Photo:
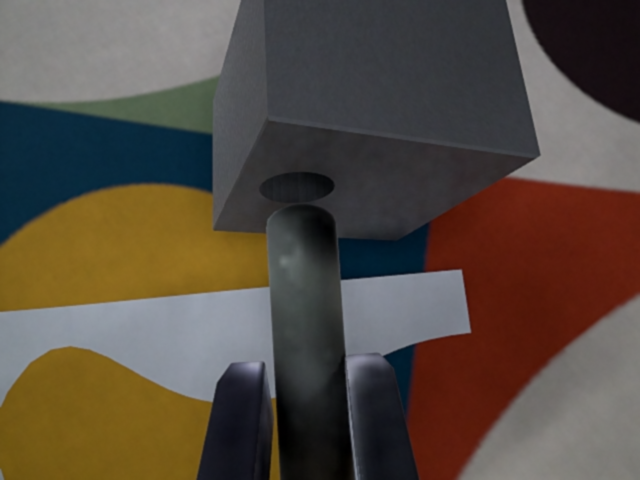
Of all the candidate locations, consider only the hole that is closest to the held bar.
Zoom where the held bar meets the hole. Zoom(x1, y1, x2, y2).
zoom(110, 90, 500, 480)
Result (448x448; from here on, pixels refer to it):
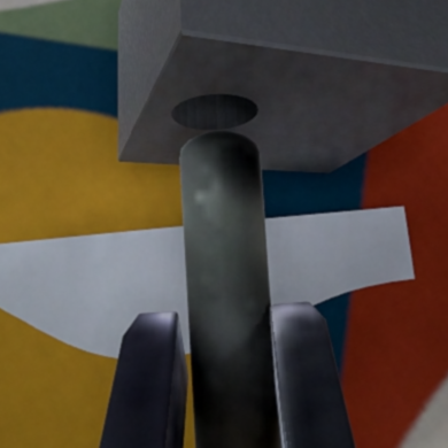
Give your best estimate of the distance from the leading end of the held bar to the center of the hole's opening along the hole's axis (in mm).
3.1 mm
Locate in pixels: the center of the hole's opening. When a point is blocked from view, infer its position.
[214, 113]
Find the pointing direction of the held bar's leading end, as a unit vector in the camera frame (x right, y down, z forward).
[-0.07, -0.99, 0.11]
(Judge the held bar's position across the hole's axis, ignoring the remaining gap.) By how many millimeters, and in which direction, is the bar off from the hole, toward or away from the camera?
1.8 mm away from the camera
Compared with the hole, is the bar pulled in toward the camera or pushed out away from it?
Pushed out
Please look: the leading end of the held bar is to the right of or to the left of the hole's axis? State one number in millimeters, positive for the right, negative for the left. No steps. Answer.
0.4
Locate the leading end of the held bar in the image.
[218, 131]
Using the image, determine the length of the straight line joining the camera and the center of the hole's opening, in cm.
10.4 cm
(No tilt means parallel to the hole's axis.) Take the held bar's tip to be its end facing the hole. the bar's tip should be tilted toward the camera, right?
no
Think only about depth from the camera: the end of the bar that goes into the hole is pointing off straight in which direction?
Toward the camera
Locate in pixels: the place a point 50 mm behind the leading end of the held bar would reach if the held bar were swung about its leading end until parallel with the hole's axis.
[233, 412]
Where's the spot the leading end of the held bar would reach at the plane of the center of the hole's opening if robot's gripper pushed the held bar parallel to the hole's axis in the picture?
[217, 117]
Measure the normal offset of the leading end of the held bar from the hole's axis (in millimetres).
1.8 mm
